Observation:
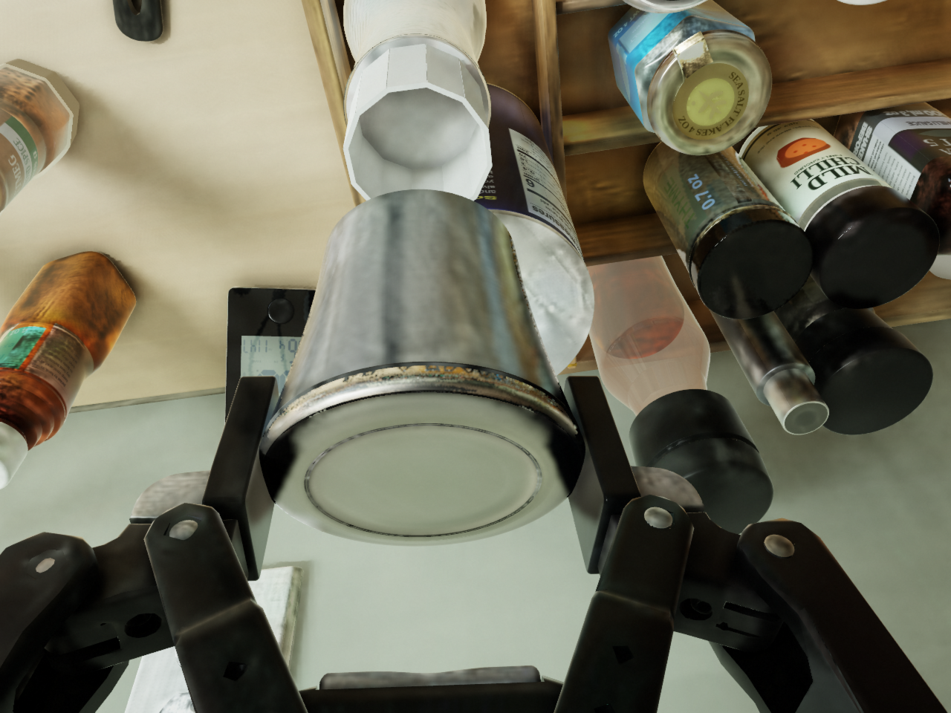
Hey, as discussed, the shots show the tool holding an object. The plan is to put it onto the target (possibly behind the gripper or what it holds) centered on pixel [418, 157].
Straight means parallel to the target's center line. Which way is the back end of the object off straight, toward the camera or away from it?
Away from the camera, by 14°.
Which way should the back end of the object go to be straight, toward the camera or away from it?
Toward the camera, by 14°.
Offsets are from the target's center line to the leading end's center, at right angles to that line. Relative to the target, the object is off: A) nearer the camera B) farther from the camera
B
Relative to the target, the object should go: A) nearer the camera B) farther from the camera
A
